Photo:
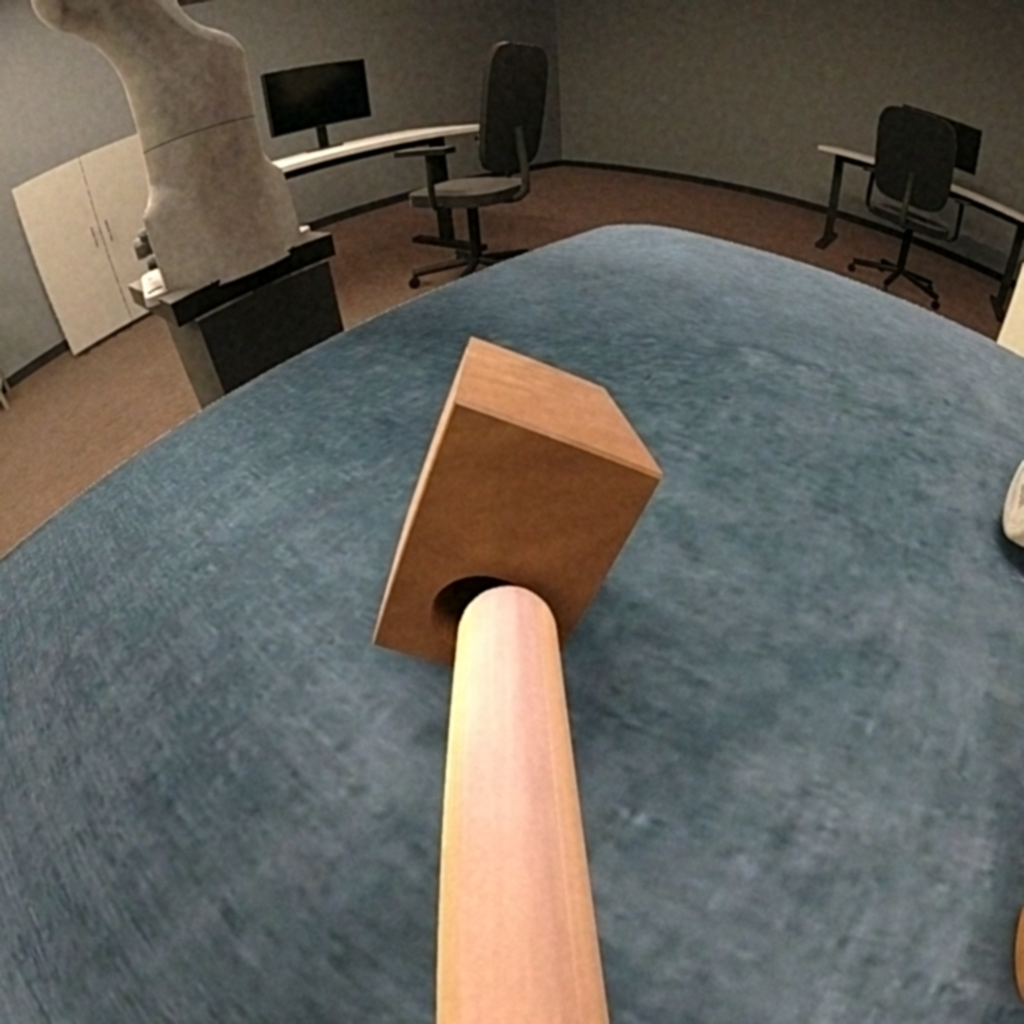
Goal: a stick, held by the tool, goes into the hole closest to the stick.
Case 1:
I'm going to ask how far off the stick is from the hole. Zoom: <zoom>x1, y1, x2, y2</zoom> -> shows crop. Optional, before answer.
<zoom>230, 420, 680, 870</zoom>
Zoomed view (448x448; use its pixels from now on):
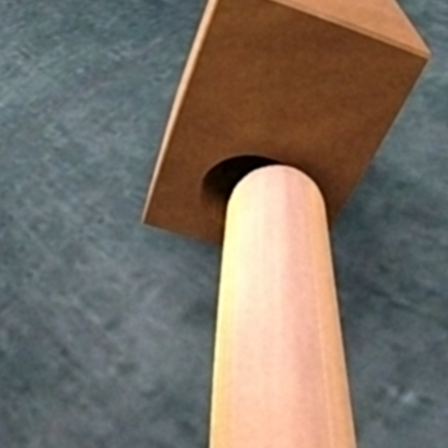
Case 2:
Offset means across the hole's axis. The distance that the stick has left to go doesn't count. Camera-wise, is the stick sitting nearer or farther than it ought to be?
nearer
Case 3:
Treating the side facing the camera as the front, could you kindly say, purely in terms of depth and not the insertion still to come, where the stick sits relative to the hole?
In front of it
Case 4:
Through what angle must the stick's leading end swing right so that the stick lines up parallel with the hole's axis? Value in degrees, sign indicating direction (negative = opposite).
1
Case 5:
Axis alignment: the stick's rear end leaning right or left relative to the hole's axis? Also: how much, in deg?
Right, 1°
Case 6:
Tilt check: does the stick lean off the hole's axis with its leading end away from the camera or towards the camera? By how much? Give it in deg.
Away, 1°
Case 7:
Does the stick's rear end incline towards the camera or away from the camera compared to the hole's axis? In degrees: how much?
Towards, 1°
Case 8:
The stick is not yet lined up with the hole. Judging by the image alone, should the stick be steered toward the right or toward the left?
Toward the left
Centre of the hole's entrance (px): (251, 196)
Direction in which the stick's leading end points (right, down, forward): [-0.04, -0.46, 0.89]
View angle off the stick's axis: 39°
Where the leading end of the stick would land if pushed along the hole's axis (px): (275, 186)
